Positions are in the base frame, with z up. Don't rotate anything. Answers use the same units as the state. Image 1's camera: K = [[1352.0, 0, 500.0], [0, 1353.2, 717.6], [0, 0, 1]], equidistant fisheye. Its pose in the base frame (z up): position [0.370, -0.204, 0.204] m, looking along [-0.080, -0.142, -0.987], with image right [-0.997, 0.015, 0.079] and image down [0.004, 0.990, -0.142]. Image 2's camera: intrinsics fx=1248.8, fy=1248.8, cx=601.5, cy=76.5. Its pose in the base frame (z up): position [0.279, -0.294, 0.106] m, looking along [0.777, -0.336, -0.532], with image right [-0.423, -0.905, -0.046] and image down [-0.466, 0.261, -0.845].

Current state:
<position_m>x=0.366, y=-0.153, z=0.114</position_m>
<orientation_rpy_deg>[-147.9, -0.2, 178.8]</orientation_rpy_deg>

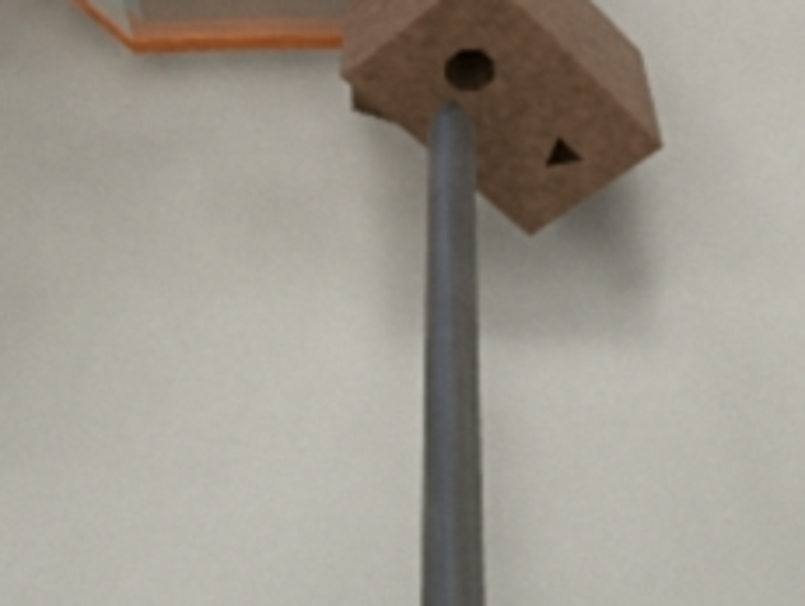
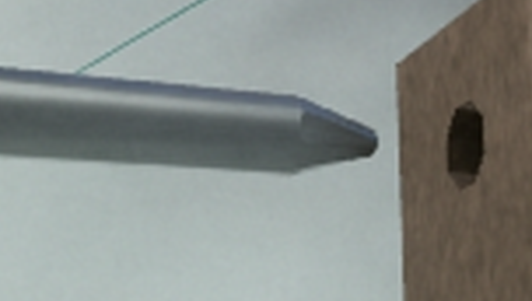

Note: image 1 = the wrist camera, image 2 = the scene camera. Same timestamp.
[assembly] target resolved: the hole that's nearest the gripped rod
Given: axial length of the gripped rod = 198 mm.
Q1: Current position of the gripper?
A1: x=0.366, y=-0.153, z=0.114

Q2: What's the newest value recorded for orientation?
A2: [-147.9, -0.2, 178.8]

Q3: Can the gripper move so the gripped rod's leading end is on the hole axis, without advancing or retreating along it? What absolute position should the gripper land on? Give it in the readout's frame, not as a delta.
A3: x=0.363, y=-0.154, z=0.116
